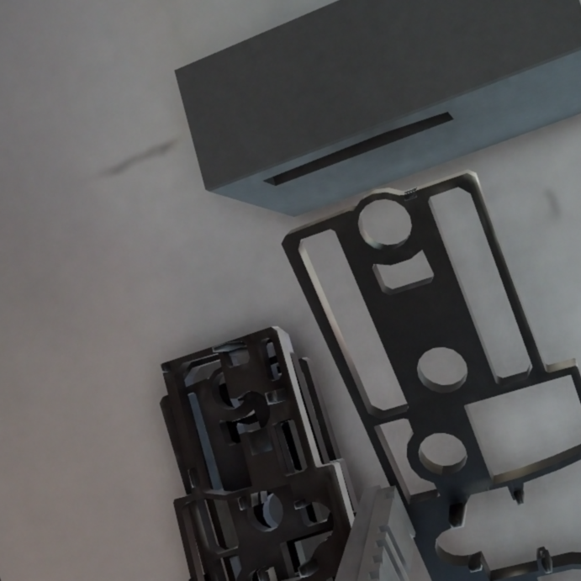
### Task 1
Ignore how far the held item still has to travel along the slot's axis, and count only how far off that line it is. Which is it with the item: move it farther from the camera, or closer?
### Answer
Move it farther from the camera, 18.8 mm.
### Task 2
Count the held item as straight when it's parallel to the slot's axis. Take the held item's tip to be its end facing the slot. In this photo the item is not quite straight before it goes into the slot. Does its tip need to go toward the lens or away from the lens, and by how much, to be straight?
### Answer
Away from the lens, 22.9°
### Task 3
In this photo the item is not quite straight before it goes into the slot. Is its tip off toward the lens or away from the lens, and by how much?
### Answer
Toward the lens, 22.9°
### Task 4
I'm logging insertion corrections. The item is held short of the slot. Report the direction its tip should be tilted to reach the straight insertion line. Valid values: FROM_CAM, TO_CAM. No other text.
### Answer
FROM_CAM
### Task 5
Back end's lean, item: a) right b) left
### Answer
a
